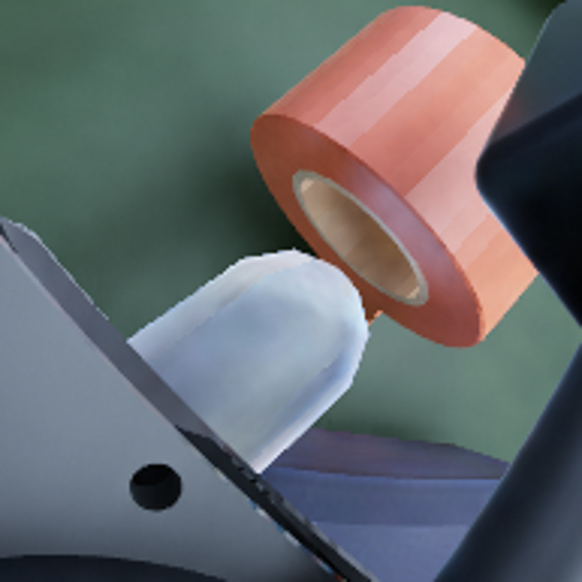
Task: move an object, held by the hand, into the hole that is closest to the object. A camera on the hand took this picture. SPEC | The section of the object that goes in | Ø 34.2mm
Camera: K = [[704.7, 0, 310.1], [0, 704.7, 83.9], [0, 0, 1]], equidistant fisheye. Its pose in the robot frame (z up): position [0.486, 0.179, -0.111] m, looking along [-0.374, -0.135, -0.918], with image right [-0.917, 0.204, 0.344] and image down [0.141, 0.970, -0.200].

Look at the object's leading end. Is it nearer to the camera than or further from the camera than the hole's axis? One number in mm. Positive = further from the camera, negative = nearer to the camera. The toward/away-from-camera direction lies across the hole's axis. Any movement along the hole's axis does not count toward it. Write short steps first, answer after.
Leading end at (343, 282), hole at (357, 240)
Gap along the axis ≈ 9.5 mm
Pushed straight in, it lands at (373, 251)
Its miss has a component of 3.6 px nearer to the camera
Scale that way ≈ 1.4 px/mm
Offset = 3.6 / 1.4 = 2.6 mm
Answer: -2.6
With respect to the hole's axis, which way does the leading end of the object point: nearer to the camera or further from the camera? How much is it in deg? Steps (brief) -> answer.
If it were straight, the object would be seen about 76° from end-on
It's seen about 77° from end-on
Its rear end leans 77 - 76 = 1° further from the camera, so its leading end points nearer to the camera
Answer: Nearer, 1 degree
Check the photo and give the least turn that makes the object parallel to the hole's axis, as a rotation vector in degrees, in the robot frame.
[1, -2, 3]
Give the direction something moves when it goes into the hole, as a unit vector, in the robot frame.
[-0.87, -0.49, 0.00]
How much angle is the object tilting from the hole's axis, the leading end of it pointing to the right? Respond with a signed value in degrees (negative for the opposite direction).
4
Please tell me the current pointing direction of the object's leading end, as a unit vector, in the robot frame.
[-0.90, -0.43, 0.03]
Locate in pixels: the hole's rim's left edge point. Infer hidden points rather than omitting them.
(301, 183)
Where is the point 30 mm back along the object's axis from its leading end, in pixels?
(232, 374)
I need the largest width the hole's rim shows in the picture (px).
161 px
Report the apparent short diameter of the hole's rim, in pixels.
48 px
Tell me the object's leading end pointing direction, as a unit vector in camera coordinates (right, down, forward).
[0.75, -0.55, 0.37]
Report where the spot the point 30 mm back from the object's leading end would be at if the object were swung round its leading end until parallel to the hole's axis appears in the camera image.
(238, 381)
